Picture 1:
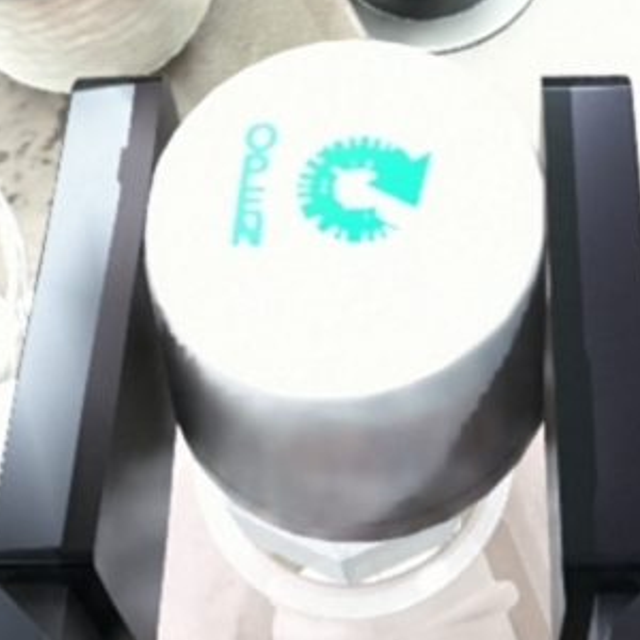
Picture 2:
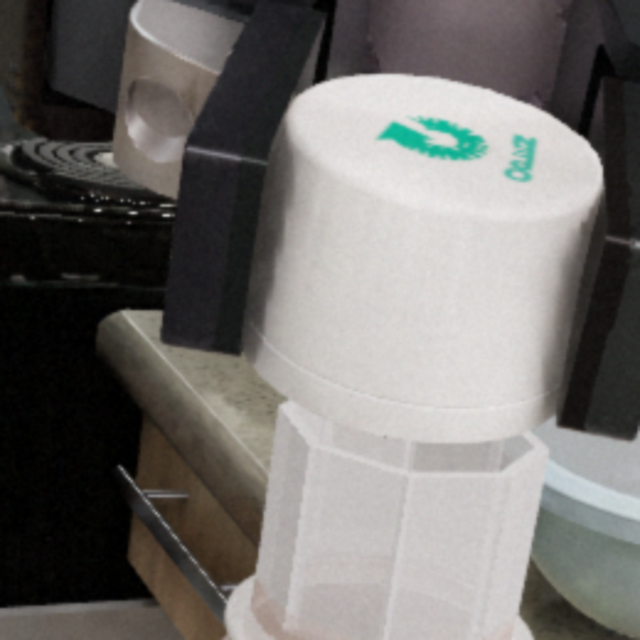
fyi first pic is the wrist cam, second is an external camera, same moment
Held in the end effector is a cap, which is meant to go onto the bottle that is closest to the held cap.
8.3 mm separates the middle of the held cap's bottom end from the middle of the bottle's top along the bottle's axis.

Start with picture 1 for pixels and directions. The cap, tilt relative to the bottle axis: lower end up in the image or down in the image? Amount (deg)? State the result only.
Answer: 12° down

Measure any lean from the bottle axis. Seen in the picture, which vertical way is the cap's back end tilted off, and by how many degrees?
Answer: Up, 12°

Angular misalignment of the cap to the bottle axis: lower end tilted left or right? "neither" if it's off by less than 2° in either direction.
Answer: neither

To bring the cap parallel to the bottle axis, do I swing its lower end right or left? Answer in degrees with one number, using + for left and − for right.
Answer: +1

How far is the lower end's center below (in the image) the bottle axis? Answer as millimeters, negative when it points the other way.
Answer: -2

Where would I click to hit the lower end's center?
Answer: (363, 343)

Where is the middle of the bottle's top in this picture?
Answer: (344, 390)

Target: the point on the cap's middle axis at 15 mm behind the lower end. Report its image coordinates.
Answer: (352, 256)

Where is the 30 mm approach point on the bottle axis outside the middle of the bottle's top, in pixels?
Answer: (326, 299)

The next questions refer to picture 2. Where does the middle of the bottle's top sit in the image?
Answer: (414, 427)

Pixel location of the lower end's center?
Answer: (407, 353)

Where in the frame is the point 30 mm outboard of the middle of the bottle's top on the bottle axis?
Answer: (462, 135)

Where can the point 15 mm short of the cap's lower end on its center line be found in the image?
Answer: (433, 217)

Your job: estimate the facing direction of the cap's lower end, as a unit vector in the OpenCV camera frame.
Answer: [-0.23, 0.82, 0.53]

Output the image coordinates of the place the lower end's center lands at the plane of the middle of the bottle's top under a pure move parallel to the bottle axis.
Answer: (395, 431)

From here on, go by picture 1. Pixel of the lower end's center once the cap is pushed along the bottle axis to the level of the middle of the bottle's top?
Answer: (366, 366)
